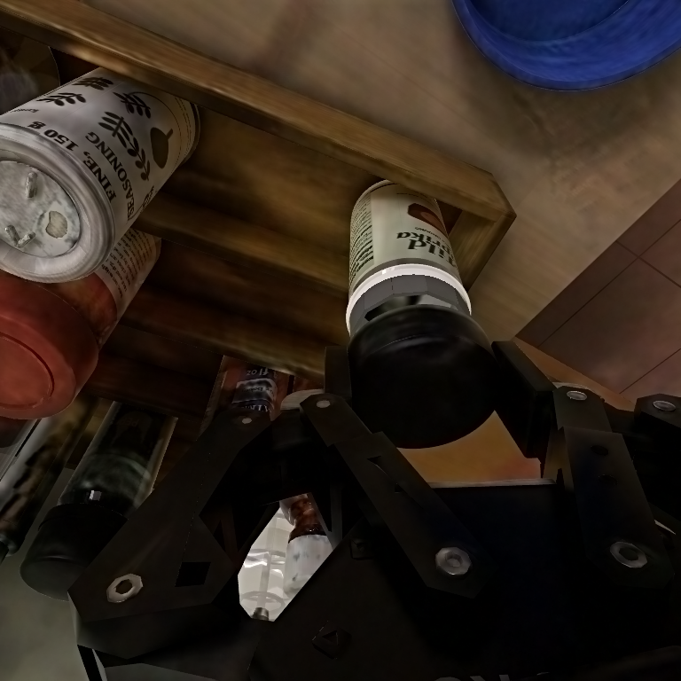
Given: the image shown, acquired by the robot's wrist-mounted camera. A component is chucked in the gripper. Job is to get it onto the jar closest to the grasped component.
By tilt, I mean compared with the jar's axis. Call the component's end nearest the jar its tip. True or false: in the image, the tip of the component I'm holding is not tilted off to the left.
False
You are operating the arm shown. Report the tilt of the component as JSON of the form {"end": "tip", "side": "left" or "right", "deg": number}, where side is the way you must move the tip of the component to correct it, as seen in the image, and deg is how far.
{"end": "tip", "side": "right", "deg": 3.4}
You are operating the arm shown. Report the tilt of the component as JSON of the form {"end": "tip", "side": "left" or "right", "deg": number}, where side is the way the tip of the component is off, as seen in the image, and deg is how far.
{"end": "tip", "side": "left", "deg": 3.4}
